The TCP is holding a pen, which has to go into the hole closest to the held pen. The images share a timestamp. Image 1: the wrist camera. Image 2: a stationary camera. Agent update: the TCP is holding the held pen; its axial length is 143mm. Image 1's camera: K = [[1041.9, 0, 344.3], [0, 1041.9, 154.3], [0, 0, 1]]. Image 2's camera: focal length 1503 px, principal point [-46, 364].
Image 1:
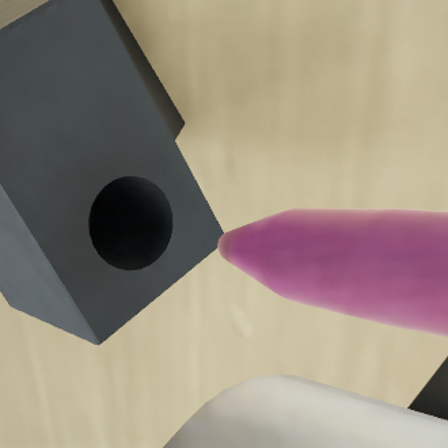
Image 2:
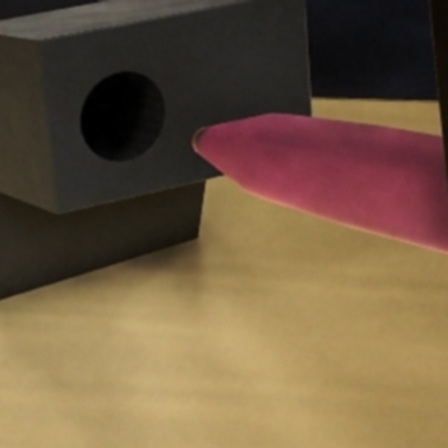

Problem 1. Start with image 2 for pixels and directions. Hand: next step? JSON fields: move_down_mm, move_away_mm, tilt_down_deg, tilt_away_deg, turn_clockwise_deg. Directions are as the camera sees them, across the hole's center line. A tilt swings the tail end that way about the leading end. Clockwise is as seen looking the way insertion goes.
{"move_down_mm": -0.6, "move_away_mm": 0.2, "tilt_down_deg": 0, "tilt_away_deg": -4, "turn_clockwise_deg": 0}
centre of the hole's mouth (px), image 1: [132, 223]
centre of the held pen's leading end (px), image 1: [226, 245]
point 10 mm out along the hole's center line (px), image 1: [173, 233]
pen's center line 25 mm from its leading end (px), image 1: [373, 264]
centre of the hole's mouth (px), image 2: [123, 116]
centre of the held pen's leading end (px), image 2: [200, 139]
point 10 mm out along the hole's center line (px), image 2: [160, 125]
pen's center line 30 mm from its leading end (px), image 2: [371, 177]
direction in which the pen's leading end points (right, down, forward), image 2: [-0.43, -0.26, 0.87]
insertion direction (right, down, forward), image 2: [-0.36, -0.25, 0.90]
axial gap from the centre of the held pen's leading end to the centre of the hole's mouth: 20.2 mm
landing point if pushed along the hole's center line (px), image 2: [120, 120]
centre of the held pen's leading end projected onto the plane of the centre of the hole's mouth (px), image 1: [136, 223]
